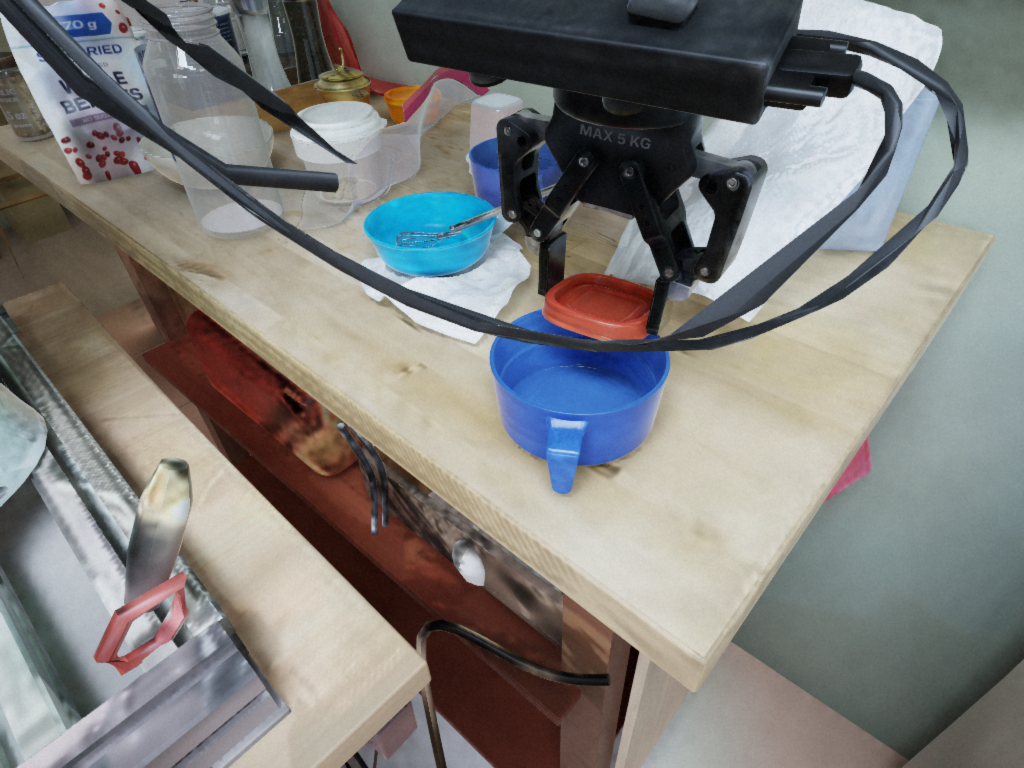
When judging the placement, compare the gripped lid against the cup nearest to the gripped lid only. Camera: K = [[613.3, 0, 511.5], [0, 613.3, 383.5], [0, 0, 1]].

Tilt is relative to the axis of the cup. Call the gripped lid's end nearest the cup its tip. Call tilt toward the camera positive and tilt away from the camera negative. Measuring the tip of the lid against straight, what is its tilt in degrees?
+7°
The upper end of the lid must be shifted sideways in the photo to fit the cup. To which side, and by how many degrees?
Left, 5°
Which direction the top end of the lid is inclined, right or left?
It is inclined to the right.
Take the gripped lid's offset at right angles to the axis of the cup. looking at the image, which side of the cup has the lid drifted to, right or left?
right
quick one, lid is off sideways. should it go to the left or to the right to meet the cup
to the left
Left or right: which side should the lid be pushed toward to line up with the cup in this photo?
left
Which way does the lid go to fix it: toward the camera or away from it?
Toward the camera, 29.5 mm.
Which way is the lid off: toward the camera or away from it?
Away from the camera, 29.5 mm.
